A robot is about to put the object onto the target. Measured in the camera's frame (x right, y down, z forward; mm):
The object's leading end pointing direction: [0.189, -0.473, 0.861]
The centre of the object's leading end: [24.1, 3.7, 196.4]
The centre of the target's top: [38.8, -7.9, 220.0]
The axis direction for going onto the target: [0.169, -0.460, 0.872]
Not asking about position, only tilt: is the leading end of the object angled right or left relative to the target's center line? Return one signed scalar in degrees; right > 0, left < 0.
1

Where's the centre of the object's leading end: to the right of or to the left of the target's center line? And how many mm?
left, 10 mm

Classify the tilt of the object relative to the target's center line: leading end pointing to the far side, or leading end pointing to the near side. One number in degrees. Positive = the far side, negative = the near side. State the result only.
-1

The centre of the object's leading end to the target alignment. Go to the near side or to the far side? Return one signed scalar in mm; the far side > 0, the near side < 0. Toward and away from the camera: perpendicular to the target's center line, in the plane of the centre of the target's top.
1
